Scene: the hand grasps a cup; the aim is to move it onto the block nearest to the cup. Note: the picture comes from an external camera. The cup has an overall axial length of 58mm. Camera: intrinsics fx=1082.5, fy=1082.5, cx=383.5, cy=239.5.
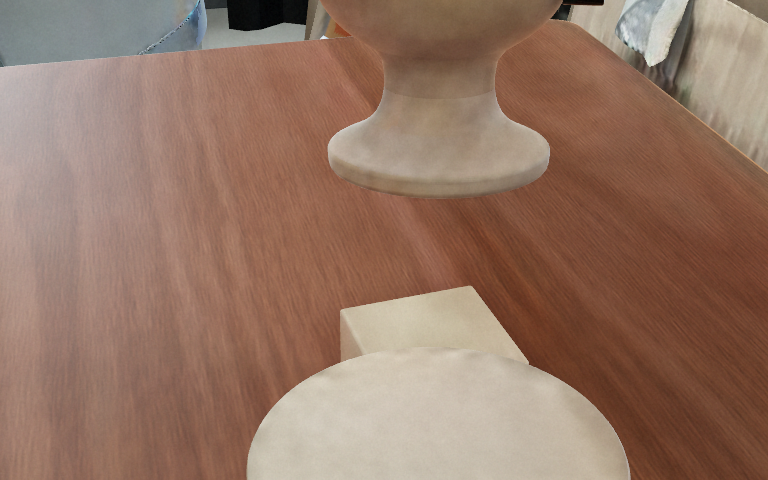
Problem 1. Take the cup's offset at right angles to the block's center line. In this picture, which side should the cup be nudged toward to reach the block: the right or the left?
It should be nudged toward the left.
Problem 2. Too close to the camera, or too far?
Too far.
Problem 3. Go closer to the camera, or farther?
Closer.
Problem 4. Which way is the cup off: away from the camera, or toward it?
away
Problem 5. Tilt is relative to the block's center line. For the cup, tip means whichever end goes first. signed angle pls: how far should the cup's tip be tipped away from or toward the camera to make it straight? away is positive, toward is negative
+7°
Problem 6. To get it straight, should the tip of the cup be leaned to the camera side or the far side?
Lean it 7° to the far side.
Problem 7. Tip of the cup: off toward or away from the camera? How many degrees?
Toward, 7°
